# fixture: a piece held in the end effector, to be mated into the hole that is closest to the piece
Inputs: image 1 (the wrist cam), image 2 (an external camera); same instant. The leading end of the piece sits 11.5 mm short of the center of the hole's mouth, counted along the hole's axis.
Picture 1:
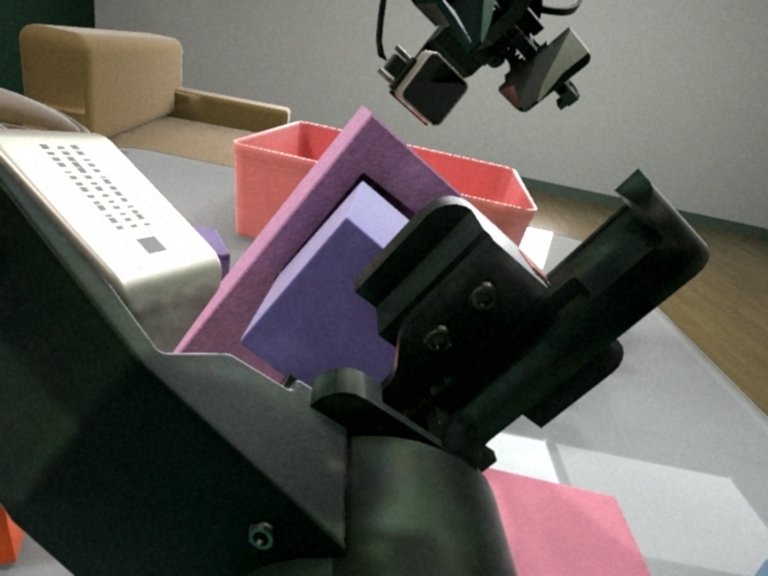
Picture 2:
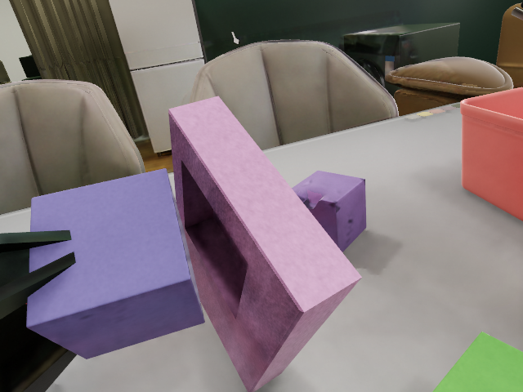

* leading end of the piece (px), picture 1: (371, 273)
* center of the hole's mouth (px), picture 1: (372, 265)
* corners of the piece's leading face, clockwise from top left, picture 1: (364, 177), (467, 270), (376, 356), (277, 276)
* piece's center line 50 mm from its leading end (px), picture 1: (359, 323)
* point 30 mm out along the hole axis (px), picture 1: (384, 295)
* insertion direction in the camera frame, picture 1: [-0.19, -0.44, 0.88]
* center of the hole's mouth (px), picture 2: (209, 242)
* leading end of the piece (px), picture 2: (186, 248)
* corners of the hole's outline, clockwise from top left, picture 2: (180, 156), (248, 265), (235, 319), (184, 228)
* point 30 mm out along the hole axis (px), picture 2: (152, 268)
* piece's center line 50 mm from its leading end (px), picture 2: (81, 275)
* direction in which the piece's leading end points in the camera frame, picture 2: [0.95, -0.23, 0.20]
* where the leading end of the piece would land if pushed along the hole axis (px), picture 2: (207, 238)
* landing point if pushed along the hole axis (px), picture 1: (367, 263)

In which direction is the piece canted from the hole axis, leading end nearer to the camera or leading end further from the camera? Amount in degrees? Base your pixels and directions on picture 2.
nearer, 12 deg

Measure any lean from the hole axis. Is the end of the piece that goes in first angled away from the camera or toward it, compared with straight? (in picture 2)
toward

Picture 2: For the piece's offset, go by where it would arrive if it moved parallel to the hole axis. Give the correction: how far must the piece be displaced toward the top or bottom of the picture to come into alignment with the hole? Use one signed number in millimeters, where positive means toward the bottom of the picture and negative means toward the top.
+2.4 mm

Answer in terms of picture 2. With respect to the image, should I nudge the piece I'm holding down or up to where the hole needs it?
down

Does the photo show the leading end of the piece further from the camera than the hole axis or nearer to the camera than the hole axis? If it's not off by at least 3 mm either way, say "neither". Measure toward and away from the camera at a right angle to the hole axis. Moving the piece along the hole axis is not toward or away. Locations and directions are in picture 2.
neither

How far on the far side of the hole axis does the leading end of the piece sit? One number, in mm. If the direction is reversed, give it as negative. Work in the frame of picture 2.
1.6

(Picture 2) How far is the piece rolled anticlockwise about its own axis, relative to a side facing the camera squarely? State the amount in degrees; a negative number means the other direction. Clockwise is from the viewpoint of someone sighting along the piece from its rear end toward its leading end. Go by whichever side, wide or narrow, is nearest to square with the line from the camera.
27

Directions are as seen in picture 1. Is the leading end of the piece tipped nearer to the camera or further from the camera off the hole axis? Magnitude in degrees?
further, 9 deg

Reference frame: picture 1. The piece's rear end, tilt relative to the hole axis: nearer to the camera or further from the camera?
nearer
